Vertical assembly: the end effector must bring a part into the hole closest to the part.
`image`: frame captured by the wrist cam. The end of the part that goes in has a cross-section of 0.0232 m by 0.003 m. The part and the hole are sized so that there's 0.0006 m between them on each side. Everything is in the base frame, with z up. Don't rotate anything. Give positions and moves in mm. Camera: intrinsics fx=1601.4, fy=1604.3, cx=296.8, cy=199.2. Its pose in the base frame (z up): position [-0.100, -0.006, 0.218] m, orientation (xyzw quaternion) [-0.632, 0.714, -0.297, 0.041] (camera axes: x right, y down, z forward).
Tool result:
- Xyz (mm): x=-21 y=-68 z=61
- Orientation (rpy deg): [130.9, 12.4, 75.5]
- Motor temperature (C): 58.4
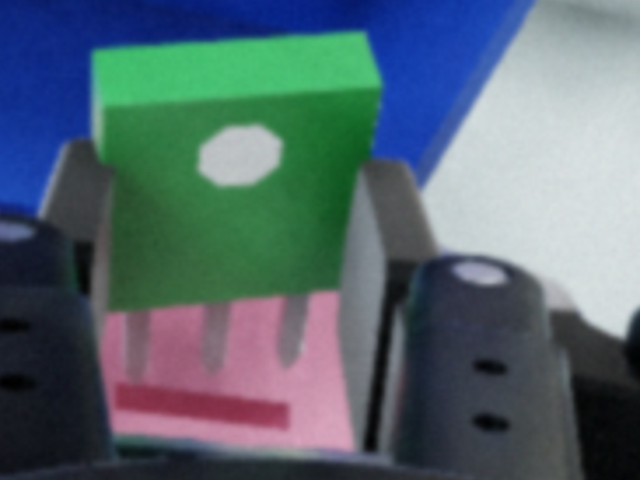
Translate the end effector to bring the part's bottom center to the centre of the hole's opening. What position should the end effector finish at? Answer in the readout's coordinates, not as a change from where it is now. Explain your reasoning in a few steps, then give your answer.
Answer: Now at x=-21 y=-68 z=61
Move by x=0 y=-2 z=-11
x: -21 + 0 = -21
y: -68 - 2 = -70
z: 61 - 11 = 50
Answer: x=-21 y=-70 z=50
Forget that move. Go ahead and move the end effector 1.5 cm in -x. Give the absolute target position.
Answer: x=-36 y=-68 z=61
